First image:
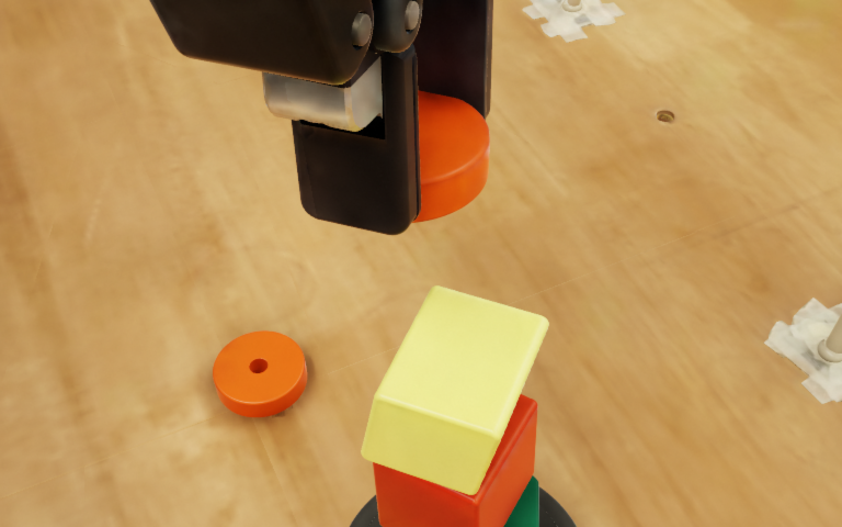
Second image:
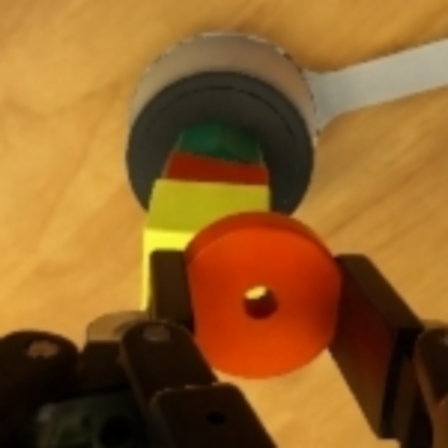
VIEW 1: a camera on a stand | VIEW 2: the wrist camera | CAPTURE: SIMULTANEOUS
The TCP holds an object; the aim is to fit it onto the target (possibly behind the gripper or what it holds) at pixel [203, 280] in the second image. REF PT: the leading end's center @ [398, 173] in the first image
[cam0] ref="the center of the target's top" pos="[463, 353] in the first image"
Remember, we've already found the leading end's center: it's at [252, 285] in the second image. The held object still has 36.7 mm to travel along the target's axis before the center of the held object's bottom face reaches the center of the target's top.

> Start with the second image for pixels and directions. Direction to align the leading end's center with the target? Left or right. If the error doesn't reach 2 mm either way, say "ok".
Left

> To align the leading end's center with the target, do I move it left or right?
Left

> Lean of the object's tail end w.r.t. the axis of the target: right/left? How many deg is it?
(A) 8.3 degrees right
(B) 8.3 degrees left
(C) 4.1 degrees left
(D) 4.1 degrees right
A

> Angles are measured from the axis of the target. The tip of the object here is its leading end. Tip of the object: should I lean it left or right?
Right.

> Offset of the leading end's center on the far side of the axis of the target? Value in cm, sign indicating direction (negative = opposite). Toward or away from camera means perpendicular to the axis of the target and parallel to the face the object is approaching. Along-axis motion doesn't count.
-1.80

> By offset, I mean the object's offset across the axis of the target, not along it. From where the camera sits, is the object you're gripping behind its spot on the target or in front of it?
In front

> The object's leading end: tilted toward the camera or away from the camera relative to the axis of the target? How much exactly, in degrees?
Away, 1.4 degrees
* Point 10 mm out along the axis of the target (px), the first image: [463, 324]
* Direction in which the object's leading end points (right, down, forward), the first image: [0.00, 0.78, 0.63]
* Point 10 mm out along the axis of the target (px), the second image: [201, 296]
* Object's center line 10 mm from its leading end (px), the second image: [260, 306]
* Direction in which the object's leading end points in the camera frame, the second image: [0.04, -0.35, 0.94]
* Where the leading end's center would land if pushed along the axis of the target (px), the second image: [251, 222]
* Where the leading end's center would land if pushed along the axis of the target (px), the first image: [406, 293]

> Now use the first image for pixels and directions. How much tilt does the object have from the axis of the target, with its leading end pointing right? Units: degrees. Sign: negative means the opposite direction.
-1.9

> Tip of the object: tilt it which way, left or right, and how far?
1.9° to the right
